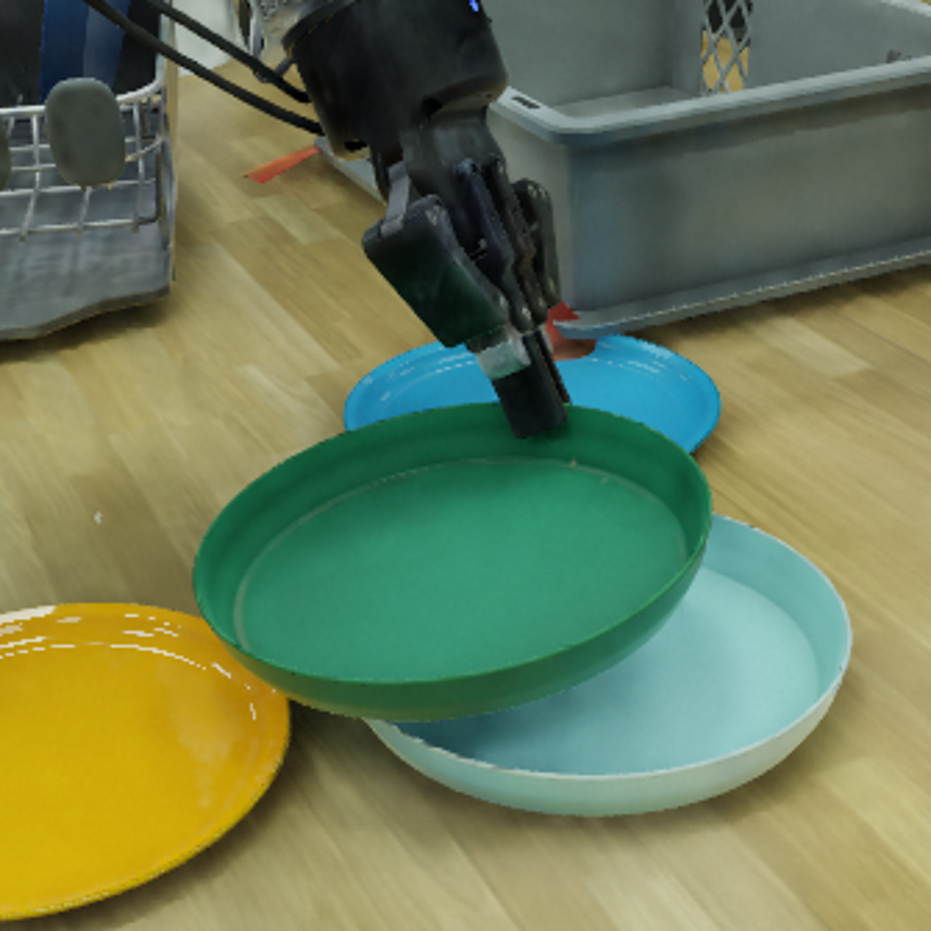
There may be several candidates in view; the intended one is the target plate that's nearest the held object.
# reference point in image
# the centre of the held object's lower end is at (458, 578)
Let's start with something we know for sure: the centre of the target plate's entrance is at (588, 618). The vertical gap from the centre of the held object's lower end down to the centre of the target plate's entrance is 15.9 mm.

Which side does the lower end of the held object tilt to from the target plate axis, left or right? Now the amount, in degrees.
6° right

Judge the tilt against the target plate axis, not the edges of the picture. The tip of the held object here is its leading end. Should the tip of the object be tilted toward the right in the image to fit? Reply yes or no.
no

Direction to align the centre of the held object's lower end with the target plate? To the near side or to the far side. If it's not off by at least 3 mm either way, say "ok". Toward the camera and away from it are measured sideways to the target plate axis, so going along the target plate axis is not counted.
near side

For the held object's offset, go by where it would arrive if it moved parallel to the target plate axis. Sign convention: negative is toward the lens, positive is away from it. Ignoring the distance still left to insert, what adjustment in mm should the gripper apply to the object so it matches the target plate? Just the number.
-4

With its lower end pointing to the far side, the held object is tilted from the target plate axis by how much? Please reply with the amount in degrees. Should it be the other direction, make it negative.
2

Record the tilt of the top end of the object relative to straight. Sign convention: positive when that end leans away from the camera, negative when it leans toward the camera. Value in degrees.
-2°
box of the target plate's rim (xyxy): [338, 497, 844, 774]
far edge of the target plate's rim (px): (577, 497)
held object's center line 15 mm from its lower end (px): (451, 543)
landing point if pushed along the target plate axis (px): (460, 615)
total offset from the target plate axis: 46 mm
